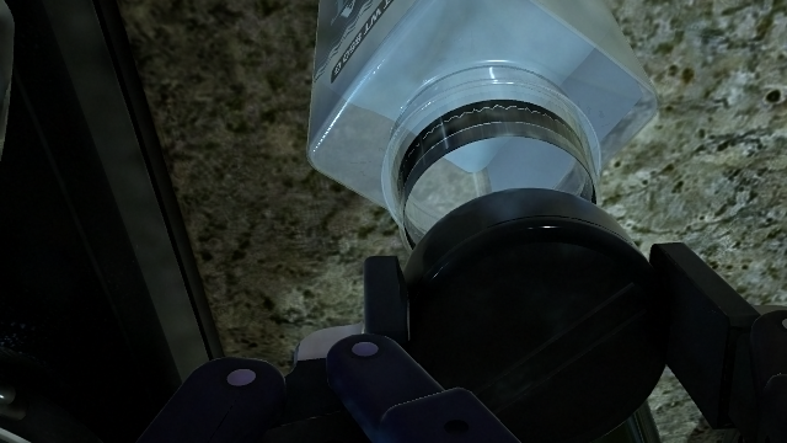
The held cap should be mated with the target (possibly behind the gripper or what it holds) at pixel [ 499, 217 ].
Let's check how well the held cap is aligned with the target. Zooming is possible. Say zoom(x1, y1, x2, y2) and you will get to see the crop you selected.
zoom(310, 3, 750, 443)
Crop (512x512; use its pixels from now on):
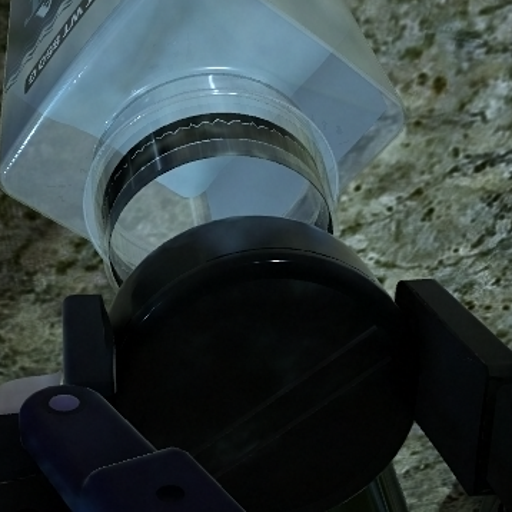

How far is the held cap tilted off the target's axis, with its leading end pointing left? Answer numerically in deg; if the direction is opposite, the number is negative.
4

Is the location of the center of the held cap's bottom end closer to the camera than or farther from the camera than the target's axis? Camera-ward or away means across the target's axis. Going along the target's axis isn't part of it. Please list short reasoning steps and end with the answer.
Leading end at (244, 348), target at (220, 249)
Gap along the axis ≈ 22.7 mm
Pushed straight on, it lands at (226, 270)
Its miss has a component of 21.9 px farther from the camera
Scale that way ≈ 3.65 px/mm
Offset = 21.9 / 3.65 = 6.0 mm
=> farther

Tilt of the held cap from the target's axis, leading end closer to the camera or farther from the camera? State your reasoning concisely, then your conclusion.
If it were straight, the held cap would be seen about 47° from end-on
It's seen about 31° from end-on
Its rear end leans 47 - 31 = 16° closer to the camera, so its leading end points farther from the camera
=> farther
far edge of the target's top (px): (239, 331)
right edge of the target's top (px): (340, 223)
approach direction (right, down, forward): [-0.04, -0.64, 0.77]
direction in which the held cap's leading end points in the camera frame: [-0.04, -0.39, 0.92]
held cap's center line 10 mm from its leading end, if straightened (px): (252, 387)
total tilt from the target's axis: 17°
